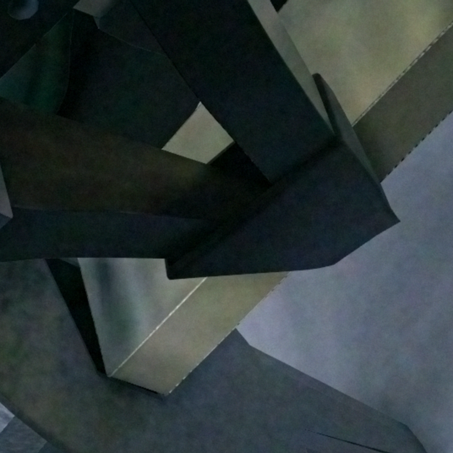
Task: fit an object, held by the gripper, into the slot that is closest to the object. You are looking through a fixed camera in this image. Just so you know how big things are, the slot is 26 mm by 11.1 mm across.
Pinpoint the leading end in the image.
(118, 323)

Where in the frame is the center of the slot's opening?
(98, 321)

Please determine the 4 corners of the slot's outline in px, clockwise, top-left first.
(41, 251), (99, 275), (158, 394), (98, 371)

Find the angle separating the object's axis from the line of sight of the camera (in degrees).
58

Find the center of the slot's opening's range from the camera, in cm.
28.3 cm

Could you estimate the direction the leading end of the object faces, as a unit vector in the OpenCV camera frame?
[-0.61, 0.60, 0.52]

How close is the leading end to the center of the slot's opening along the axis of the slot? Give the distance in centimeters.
0.28 cm

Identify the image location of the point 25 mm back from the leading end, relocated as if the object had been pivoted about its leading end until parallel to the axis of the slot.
(231, 190)

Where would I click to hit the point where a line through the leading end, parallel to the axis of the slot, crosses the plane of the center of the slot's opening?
(106, 337)

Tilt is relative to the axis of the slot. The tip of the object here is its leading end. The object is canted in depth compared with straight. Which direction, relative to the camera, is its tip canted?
Away from the camera

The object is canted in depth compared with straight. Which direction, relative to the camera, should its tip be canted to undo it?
Toward the camera

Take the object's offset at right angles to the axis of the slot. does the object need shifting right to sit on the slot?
no

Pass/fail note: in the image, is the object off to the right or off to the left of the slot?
Off to the right

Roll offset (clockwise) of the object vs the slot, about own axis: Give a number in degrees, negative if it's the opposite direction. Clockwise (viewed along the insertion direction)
2

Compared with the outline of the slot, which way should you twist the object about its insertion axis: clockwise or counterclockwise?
Twist it counterclockwise.

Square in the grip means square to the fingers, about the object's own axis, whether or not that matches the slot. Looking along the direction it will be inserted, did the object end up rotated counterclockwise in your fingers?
No

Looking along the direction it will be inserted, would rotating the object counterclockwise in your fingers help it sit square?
Yes

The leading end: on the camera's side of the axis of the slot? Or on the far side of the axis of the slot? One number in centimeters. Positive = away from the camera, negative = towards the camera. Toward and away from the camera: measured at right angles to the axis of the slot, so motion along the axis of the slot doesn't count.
-0.25

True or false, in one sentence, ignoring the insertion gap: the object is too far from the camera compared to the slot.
False, it is not too far from the camera.
